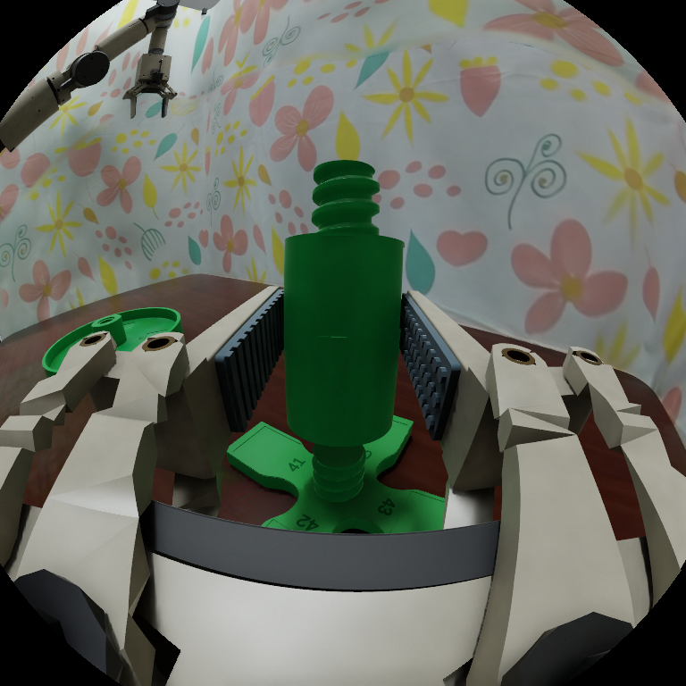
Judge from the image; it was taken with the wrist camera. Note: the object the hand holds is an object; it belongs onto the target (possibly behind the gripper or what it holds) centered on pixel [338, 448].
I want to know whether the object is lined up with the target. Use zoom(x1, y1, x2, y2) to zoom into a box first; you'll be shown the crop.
zoom(190, 210, 490, 510)
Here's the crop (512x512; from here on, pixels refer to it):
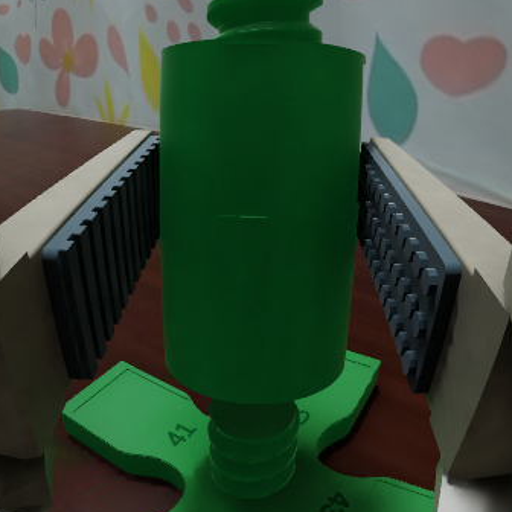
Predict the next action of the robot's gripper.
Tilt the object's upper end 12° to the near side, pivoting on its leading end. Shift the object 0.6 mm left and 2.5 mm to the near side. Then slide it straight on.
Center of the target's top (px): [252, 407]
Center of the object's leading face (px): [254, 354]
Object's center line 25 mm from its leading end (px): [257, 252]
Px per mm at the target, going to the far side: 2.8
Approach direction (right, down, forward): [-0.02, 0.91, 0.41]
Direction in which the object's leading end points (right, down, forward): [-0.03, 0.97, 0.22]
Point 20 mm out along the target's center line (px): [252, 346]
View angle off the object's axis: 62°
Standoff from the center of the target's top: 15.5 mm
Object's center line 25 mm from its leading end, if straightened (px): [256, 261]
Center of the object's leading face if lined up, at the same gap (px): [252, 361]
